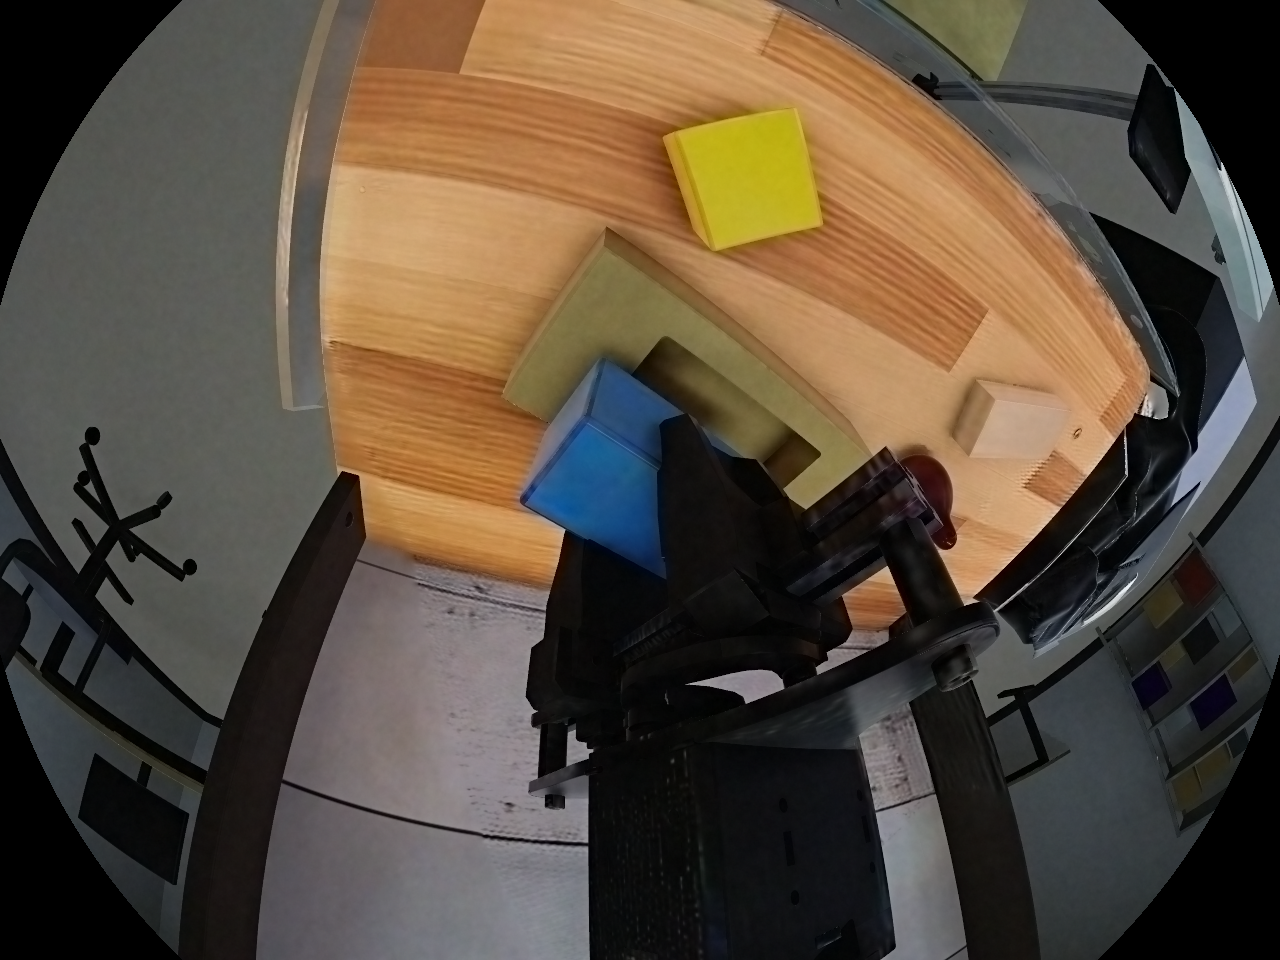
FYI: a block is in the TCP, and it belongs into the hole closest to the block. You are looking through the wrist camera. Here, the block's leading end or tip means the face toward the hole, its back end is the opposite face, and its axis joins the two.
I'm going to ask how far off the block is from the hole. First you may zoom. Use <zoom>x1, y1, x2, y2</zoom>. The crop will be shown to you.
<zoom>340, 200, 850, 710</zoom>
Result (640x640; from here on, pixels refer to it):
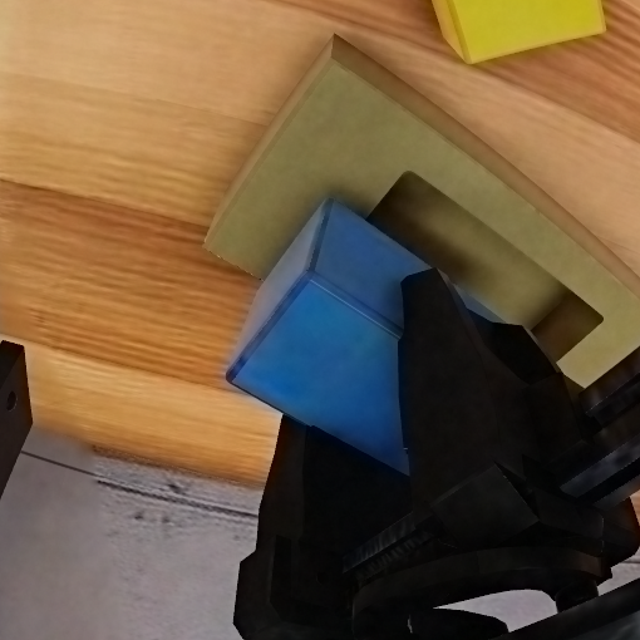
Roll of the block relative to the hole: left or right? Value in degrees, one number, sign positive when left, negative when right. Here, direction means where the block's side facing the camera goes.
-0.3
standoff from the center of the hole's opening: 8 mm
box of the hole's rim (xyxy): [317, 168, 606, 394]
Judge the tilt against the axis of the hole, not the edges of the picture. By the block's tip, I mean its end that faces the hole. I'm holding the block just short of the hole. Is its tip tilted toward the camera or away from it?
Away from the camera.
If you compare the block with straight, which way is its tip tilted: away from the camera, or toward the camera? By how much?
Away from the camera, 2.9 degrees
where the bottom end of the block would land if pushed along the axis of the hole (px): (404, 299)
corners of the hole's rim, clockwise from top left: (407, 168), (606, 318), (518, 394), (317, 277)
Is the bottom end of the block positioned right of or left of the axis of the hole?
left
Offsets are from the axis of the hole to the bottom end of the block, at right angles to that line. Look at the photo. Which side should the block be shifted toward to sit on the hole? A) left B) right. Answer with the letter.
B
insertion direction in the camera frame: [-0.04, -0.65, 0.76]
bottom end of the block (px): (408, 322)
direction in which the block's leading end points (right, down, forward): [0.06, -0.63, 0.77]
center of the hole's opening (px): (473, 298)
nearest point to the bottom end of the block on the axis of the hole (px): (480, 320)
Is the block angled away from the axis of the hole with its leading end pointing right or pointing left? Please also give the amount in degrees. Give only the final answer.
5.1° right
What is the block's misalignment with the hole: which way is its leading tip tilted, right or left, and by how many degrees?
Right, 5.1 degrees
